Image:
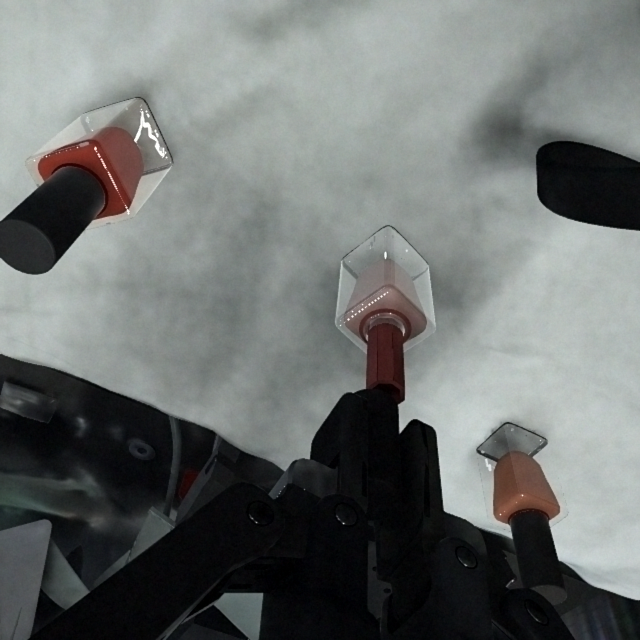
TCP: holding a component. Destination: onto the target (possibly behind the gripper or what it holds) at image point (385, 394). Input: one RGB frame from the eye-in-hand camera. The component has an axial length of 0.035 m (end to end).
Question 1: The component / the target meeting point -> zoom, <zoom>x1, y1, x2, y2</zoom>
<zoom>280, 300, 470, 490</zoom>
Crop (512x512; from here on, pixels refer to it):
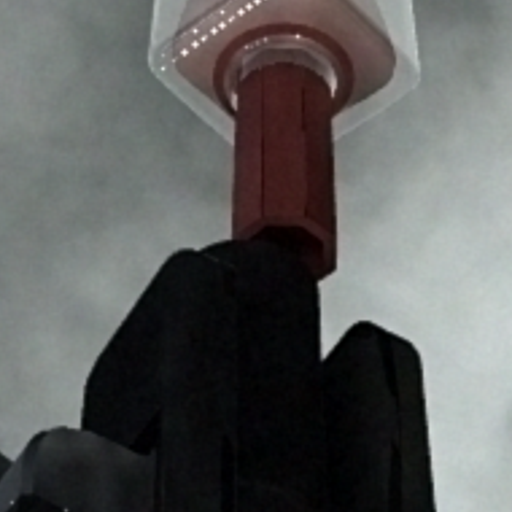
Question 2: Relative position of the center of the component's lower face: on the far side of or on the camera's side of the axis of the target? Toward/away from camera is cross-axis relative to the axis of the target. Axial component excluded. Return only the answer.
far side
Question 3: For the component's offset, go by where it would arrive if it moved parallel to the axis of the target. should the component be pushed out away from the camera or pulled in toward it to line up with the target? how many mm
pulled in toward the camera, 3.1 mm
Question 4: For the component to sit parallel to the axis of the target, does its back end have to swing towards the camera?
no
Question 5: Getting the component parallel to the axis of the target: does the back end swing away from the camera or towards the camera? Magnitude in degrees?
away, 4 deg
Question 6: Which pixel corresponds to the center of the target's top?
(284, 254)
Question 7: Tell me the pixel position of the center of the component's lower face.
(245, 293)
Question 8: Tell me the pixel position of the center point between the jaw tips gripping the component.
(247, 359)
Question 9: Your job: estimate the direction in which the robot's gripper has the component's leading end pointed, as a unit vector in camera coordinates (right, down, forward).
[0.09, -0.55, 0.83]
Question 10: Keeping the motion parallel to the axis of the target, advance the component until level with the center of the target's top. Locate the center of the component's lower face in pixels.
(245, 272)
